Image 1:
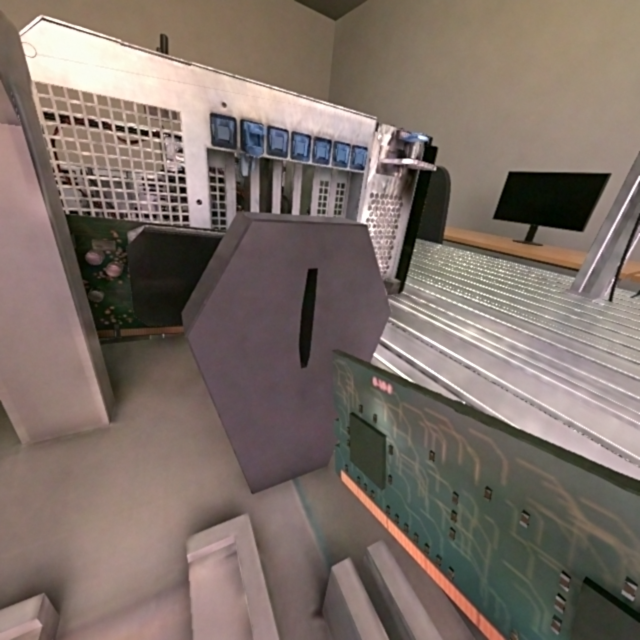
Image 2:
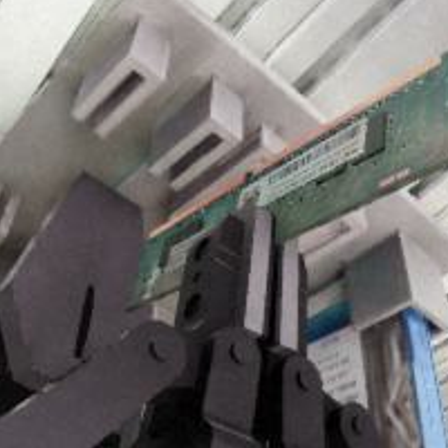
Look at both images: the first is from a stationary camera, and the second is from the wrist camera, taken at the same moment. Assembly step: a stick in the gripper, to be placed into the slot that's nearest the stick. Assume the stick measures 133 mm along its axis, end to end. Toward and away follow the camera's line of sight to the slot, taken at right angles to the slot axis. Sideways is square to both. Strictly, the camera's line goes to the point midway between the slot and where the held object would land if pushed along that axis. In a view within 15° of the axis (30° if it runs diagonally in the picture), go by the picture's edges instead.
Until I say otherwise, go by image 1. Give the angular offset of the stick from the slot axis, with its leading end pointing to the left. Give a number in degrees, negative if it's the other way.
12.9
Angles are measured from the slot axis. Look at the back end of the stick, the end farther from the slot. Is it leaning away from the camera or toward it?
Toward it
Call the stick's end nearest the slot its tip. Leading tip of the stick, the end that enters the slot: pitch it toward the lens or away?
Toward the lens
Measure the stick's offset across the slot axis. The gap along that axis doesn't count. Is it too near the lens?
No
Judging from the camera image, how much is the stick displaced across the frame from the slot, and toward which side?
8.9 mm toward the left
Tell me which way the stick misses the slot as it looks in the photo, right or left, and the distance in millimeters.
Left, 8.9 millimeters
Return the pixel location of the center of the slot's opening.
(306, 322)
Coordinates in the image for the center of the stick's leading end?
(336, 413)
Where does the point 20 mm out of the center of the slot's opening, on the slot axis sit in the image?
(341, 359)
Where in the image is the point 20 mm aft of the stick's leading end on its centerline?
(404, 466)
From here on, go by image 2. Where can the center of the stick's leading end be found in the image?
(137, 272)
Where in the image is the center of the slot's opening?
(85, 320)
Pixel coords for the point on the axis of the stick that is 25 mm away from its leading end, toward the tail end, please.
(174, 253)
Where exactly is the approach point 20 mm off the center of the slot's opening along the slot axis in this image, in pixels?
(116, 299)
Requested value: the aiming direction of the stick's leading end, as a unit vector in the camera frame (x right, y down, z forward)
[-0.61, 0.34, 0.71]
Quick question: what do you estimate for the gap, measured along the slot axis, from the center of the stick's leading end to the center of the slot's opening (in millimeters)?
25.9
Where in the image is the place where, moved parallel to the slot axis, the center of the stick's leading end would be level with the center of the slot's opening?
(97, 301)
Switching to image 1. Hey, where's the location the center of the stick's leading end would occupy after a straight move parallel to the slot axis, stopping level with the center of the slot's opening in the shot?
(293, 354)
